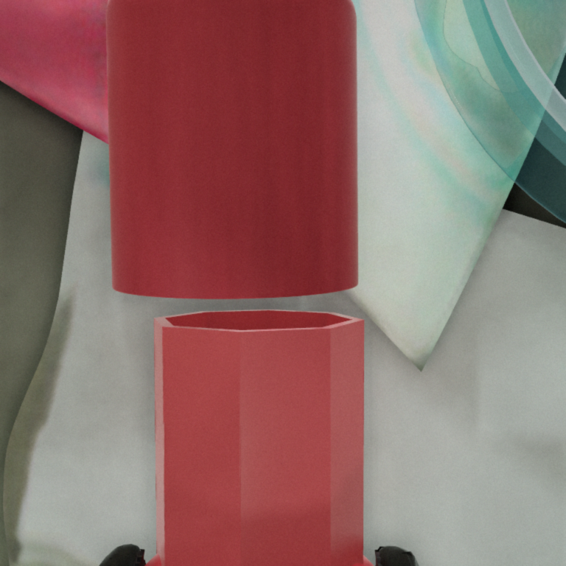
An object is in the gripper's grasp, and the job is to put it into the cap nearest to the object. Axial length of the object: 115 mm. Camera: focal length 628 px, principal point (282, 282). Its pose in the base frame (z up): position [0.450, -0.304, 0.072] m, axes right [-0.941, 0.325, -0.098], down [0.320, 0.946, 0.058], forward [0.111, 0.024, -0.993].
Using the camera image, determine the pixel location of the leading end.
(257, 318)
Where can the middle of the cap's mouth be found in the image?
(237, 283)
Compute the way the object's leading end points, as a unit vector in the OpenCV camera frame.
[0.00, -1.00, -0.05]
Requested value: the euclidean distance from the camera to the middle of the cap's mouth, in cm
8.8 cm
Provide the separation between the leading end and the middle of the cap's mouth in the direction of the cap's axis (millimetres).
4.3 mm
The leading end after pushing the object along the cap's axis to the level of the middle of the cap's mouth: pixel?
(256, 286)
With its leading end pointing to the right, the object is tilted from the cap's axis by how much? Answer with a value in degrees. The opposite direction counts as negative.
1
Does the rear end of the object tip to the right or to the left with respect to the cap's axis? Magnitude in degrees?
left, 1°
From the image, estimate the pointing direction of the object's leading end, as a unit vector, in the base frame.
[-0.32, -0.95, -0.01]
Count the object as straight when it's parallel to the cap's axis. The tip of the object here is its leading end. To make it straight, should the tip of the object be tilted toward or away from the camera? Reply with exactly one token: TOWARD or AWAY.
TOWARD
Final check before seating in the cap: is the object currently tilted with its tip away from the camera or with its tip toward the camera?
It is tilted with its tip 3° away from the camera.
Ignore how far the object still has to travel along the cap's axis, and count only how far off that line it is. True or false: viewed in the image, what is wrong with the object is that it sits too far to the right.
True
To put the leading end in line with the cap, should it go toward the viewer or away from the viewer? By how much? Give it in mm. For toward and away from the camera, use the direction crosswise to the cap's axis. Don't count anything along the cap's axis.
away, 4.2 mm
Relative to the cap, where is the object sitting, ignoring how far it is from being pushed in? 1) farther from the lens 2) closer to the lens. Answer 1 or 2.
2
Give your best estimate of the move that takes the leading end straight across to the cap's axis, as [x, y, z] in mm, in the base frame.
[3.1, -1.2, -3.7]
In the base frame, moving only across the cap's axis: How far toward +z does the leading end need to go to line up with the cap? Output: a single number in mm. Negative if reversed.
-3.7
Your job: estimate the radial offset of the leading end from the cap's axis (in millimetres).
5.0 mm
